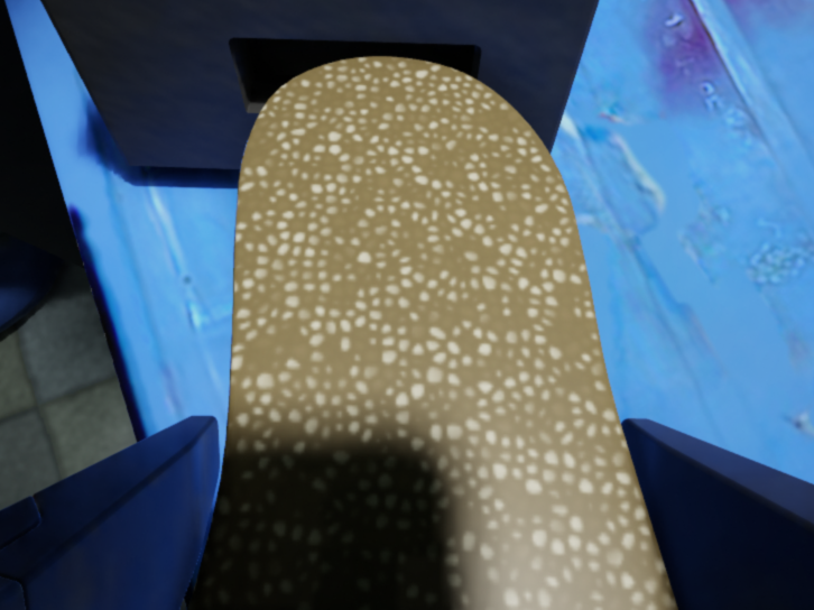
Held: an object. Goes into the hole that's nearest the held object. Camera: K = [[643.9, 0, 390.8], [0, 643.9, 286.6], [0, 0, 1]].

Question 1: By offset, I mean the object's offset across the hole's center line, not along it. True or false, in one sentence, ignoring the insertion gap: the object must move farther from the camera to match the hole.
True, it must move farther from the camera.
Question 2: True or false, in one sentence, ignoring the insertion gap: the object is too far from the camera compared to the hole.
False, it is not too far from the camera.
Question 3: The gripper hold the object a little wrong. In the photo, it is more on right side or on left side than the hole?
Right side
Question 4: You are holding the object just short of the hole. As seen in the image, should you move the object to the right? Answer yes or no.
No
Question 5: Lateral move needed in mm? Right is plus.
-8.4 mm
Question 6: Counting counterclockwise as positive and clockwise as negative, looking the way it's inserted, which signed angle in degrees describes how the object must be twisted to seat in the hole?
3°
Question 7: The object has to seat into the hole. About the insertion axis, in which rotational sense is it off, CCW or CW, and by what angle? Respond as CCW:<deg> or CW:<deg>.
CW:3
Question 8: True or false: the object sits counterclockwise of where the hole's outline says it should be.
False.
